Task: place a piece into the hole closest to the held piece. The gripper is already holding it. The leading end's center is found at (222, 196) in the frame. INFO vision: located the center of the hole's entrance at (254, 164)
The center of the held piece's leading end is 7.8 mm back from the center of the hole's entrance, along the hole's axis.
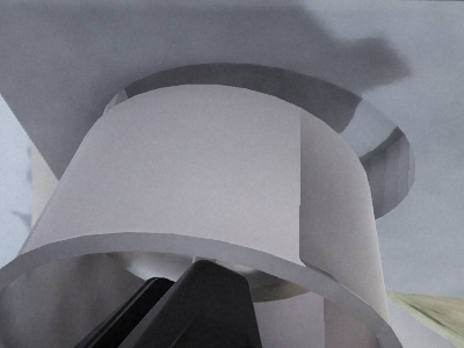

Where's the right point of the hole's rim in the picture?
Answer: (409, 191)

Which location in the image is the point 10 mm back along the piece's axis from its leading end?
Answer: (214, 237)

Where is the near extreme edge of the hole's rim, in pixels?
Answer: (274, 67)

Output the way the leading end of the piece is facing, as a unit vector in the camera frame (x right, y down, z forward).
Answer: [0.13, -0.74, 0.66]

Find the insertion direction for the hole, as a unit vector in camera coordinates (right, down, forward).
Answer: [0.15, -0.86, 0.49]

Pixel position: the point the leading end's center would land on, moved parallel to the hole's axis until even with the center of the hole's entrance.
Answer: (228, 161)

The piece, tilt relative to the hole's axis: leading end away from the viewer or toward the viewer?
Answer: away

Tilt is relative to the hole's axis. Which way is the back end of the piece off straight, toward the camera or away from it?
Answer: Toward the camera, by 12°.

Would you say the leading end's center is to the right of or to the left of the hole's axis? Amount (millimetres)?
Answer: left, 5.2 mm

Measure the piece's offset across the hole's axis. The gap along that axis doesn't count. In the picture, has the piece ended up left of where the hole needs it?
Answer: Yes

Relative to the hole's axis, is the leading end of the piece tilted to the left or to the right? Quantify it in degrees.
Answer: 0°

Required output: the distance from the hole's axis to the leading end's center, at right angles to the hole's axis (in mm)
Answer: 5.2 mm
